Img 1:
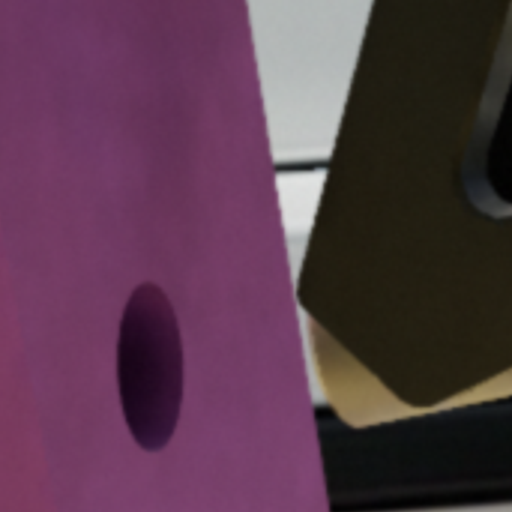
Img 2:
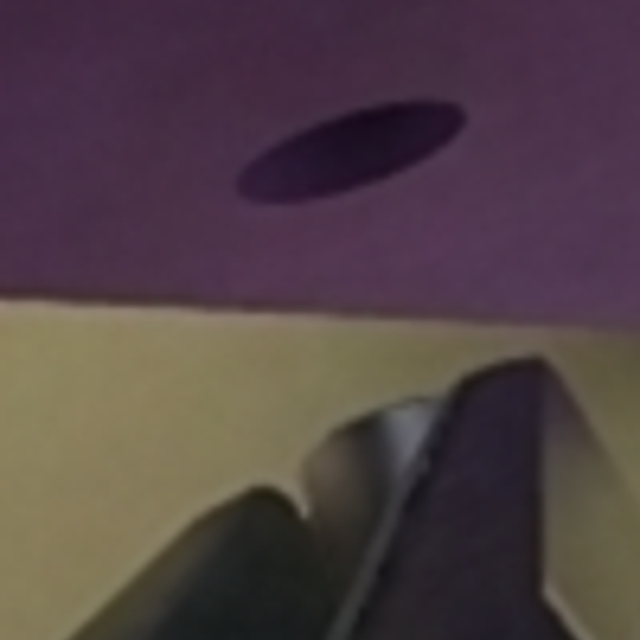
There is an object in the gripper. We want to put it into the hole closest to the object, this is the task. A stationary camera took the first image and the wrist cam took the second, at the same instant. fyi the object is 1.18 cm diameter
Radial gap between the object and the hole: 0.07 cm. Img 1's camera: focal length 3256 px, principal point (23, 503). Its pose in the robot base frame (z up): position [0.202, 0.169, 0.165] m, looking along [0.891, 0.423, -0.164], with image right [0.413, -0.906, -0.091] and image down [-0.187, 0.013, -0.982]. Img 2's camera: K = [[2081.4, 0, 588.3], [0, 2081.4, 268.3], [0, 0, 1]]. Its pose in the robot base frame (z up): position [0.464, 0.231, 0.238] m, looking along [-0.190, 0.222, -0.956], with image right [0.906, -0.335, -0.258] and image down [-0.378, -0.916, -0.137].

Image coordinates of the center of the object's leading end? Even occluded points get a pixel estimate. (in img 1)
(335, 351)
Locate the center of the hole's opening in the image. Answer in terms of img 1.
(151, 367)
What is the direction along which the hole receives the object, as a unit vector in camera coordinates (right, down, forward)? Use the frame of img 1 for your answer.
[-0.91, 0.01, 0.42]
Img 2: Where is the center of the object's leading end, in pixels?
(403, 438)
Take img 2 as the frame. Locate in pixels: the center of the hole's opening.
(351, 153)
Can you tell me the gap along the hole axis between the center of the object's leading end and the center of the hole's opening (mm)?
15.9
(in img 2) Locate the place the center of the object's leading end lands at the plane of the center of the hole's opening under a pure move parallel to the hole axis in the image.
(311, 165)
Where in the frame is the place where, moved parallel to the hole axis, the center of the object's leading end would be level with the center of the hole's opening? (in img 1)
(139, 358)
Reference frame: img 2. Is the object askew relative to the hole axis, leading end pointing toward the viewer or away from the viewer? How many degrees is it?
9.6 degrees away
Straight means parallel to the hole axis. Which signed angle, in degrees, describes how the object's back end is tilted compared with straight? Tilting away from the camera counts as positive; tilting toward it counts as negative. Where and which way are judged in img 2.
-9.6°
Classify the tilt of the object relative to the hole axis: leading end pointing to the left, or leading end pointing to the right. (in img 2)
right
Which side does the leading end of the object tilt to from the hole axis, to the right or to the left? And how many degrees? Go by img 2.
2.4 degrees right
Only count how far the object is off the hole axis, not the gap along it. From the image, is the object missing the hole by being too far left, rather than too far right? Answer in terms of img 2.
Yes
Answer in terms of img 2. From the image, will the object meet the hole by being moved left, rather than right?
No
